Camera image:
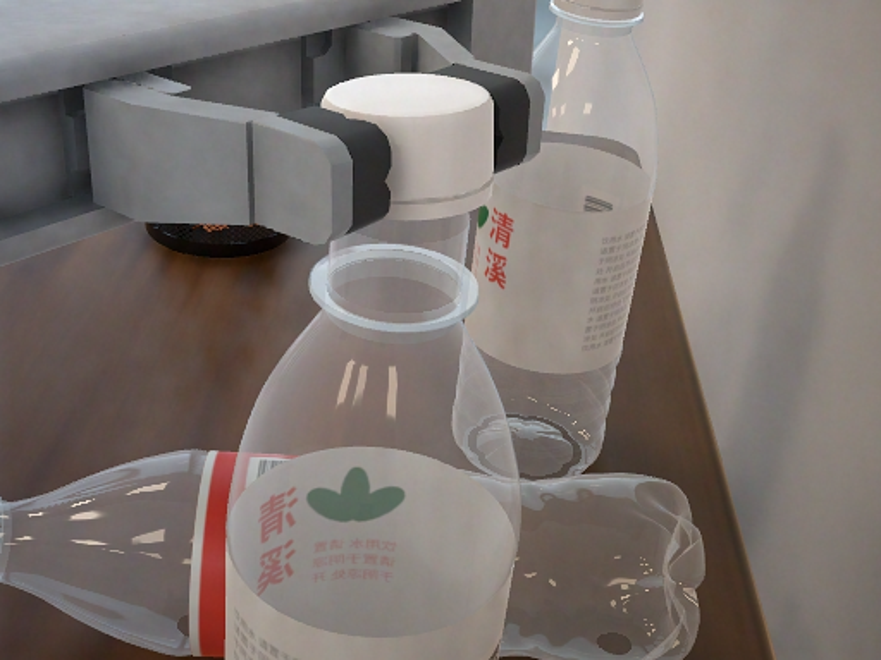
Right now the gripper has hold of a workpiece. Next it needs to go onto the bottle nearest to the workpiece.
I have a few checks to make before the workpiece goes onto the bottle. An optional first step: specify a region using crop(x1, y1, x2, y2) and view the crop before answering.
crop(240, 140, 680, 580)
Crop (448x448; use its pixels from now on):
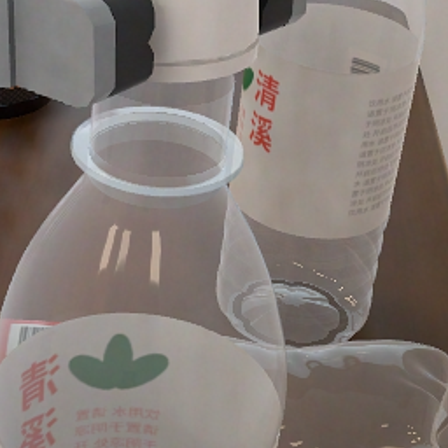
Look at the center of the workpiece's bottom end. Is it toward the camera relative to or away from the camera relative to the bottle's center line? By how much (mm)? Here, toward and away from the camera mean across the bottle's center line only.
toward, 4 mm
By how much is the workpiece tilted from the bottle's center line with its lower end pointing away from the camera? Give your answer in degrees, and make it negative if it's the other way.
-5
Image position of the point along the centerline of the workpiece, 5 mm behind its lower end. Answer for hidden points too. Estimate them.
(171, 26)
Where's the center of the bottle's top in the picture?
(158, 142)
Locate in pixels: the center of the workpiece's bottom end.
(171, 52)
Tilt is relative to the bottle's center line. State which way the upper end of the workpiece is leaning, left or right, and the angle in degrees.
Left, 5 degrees
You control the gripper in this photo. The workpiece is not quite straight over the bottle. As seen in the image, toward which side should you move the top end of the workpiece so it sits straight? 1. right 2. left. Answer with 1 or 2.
1
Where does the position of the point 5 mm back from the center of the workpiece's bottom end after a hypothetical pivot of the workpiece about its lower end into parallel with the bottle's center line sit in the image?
(173, 27)
